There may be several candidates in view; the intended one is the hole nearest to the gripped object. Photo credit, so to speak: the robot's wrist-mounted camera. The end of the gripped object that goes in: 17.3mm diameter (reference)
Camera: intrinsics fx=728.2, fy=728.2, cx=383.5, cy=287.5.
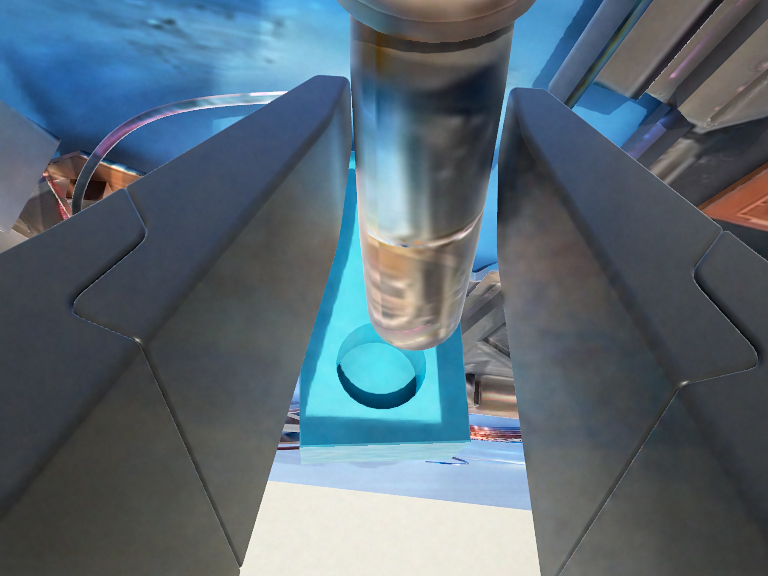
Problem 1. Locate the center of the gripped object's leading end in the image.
[414, 309]
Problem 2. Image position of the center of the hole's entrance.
[381, 364]
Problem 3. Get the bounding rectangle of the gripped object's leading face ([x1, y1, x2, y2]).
[367, 267, 461, 353]
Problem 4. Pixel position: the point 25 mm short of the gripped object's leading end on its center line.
[418, 245]
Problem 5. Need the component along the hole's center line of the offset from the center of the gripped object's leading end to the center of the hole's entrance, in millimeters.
29.9
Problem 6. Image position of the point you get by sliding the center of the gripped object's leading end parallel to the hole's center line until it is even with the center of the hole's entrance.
[397, 354]
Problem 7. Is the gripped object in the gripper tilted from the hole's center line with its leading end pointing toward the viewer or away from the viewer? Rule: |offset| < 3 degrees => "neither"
neither
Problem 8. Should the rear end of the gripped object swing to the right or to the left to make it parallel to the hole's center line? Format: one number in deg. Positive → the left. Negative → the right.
-7
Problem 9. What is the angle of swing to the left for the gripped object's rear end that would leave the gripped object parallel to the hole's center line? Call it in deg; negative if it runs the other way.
-7
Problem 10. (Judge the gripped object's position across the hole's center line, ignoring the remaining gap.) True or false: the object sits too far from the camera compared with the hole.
True
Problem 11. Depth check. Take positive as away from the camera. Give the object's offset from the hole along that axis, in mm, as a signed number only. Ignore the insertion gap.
+3.4
